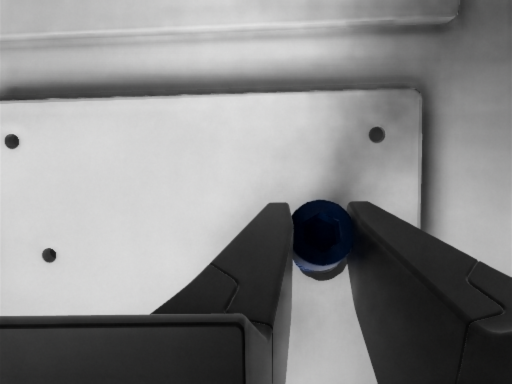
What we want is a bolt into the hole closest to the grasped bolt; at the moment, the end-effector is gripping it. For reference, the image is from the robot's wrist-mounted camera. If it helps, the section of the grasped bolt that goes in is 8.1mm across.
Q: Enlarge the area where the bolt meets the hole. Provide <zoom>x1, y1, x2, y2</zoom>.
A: <zoom>210, 180, 370, 340</zoom>
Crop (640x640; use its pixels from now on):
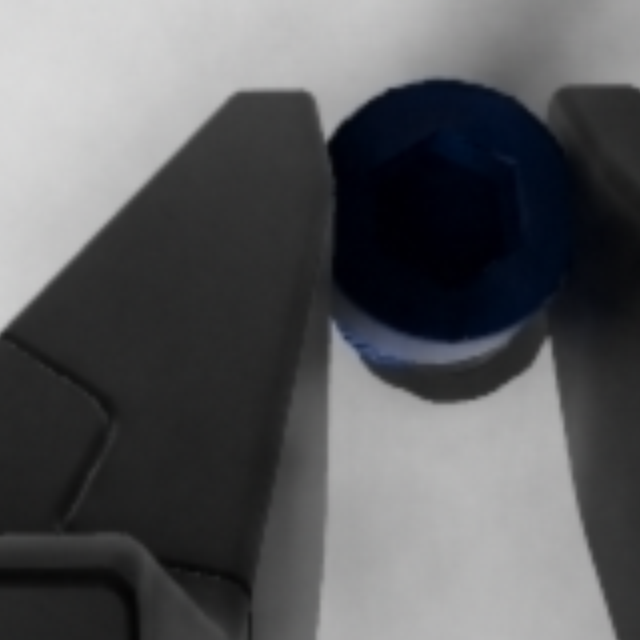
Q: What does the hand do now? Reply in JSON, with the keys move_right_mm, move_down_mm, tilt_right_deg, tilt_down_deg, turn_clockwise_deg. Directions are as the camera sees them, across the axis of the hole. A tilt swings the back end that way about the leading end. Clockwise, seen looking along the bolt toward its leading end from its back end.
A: {"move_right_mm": 3.1, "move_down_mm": 1.4, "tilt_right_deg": -5, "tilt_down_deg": 22, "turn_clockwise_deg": 0}
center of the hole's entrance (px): (445, 305)
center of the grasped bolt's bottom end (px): (394, 295)
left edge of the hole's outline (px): (372, 303)
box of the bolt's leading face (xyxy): [324, 226, 464, 365]
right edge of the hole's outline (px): (519, 307)
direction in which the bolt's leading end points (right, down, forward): [0.01, 0.26, 0.97]
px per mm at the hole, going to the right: 16.6
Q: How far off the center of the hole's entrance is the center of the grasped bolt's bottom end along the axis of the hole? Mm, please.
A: Unclear from nearly end-on: probably 0 to 13 mm. A side view would help.
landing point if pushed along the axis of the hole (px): (395, 282)
